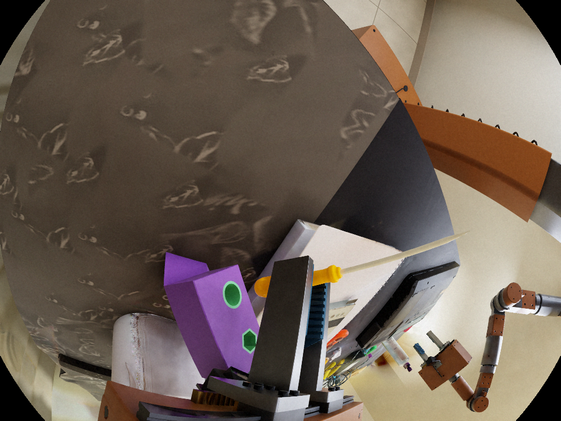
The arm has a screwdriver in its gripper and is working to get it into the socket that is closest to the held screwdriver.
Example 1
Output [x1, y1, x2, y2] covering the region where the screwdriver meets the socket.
[180, 230, 280, 330]
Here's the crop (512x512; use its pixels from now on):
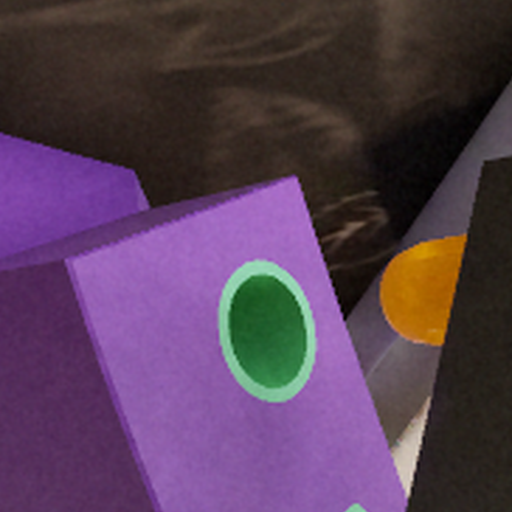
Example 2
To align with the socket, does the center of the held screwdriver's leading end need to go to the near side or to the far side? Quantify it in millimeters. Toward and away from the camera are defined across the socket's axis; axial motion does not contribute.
far side, 4 mm
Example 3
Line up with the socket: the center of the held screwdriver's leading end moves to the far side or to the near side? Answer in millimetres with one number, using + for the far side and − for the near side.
+4
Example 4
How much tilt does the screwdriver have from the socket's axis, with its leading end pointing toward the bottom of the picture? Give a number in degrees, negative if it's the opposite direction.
-0.8
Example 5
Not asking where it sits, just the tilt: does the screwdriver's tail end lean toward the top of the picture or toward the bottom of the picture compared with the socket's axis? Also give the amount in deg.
down, 0.8 deg
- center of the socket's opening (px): (269, 331)
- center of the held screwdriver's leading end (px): (398, 299)
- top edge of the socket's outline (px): (259, 273)
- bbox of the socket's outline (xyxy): [228, 273, 307, 388]
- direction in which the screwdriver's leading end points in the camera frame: [-0.83, 0.32, 0.46]
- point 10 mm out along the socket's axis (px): (320, 323)
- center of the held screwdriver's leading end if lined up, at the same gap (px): (417, 308)
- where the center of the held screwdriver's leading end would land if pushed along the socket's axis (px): (249, 322)
